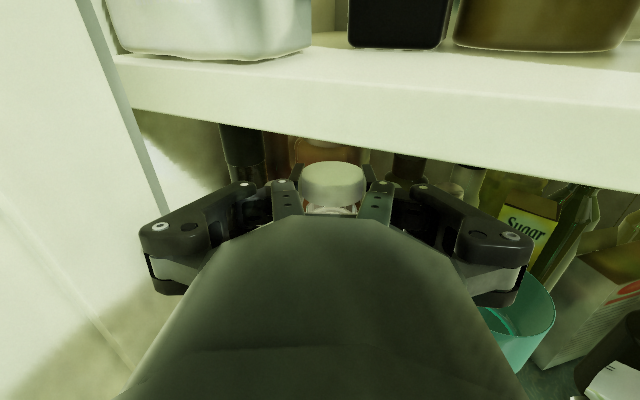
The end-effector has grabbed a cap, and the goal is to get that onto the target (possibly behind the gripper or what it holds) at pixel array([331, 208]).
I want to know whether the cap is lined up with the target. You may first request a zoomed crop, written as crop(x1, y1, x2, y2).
crop(280, 160, 380, 260)
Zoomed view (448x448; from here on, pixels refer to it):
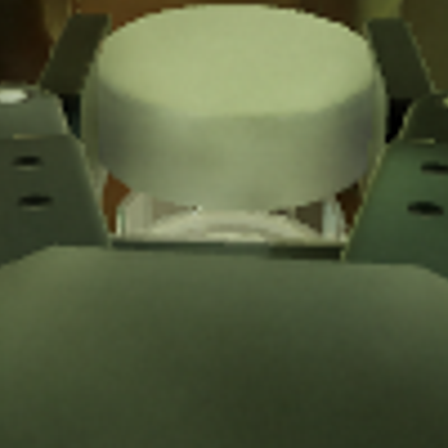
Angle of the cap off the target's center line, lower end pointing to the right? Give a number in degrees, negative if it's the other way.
-0.2
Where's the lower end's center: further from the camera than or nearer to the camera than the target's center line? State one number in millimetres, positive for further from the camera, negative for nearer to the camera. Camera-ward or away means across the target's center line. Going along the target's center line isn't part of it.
0
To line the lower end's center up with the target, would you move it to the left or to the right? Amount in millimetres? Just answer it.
0 mm
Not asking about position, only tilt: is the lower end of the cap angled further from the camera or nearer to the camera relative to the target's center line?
Nearer
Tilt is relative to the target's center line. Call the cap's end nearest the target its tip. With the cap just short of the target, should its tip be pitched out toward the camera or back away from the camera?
Back away from the camera
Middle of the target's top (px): (231, 217)
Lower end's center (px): (234, 142)
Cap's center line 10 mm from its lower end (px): (236, 78)
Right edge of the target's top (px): (346, 220)
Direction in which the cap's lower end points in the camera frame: [0.00, 0.88, 0.48]
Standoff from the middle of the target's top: 13 mm
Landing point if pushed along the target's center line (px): (232, 218)
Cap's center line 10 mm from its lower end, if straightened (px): (235, 81)
